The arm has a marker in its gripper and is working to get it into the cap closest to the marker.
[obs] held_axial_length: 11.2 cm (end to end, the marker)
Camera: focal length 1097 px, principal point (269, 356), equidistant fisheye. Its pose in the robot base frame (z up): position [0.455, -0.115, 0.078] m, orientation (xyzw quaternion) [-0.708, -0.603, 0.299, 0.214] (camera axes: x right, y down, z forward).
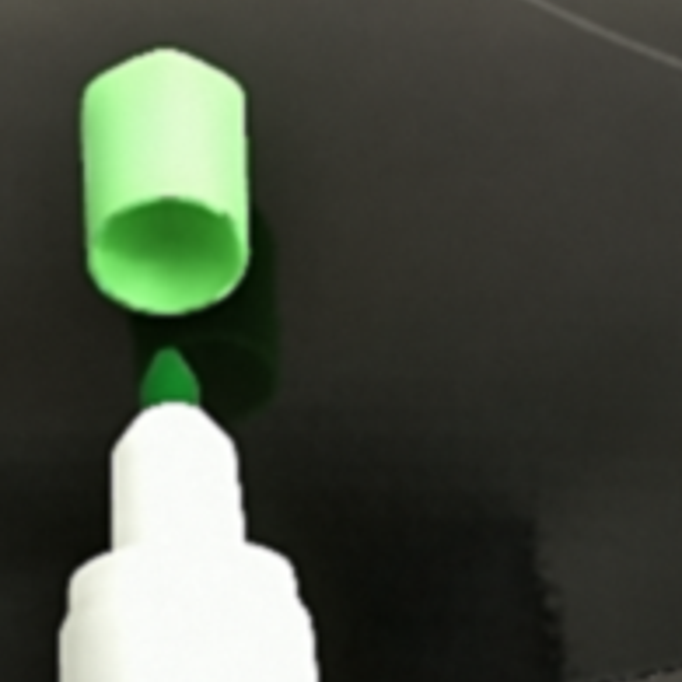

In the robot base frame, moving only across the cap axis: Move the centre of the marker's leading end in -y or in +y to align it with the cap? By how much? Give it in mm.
-y, 1.1 mm
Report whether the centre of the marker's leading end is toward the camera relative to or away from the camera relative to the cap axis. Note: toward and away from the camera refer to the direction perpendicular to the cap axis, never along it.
toward
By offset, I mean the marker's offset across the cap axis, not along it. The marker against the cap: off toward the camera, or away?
toward the camera
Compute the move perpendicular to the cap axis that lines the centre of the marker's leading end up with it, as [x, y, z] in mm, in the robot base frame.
[0.0, -1.1, -7.5]
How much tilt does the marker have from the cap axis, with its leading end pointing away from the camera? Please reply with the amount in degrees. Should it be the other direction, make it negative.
-11
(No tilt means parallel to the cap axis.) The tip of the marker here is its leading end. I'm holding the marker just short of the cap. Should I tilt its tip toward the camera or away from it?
Away from the camera.
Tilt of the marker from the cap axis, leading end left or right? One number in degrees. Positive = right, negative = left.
-1
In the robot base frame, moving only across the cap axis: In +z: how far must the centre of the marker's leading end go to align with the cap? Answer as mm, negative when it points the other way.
-7.5
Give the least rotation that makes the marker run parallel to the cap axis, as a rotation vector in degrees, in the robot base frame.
[0, -11, 2]
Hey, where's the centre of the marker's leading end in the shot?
(167, 353)
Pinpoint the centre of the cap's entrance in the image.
(168, 257)
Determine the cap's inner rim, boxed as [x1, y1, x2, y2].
[94, 200, 240, 310]
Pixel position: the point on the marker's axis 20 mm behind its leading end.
(182, 593)
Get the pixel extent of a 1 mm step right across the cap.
10.4
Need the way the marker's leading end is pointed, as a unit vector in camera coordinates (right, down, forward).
[-0.10, -0.84, 0.53]
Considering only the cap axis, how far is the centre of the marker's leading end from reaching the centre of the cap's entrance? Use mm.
19.7 mm
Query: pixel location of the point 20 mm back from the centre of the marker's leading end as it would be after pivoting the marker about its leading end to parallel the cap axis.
(178, 569)
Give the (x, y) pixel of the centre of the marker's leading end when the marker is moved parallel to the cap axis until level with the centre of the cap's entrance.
(161, 197)
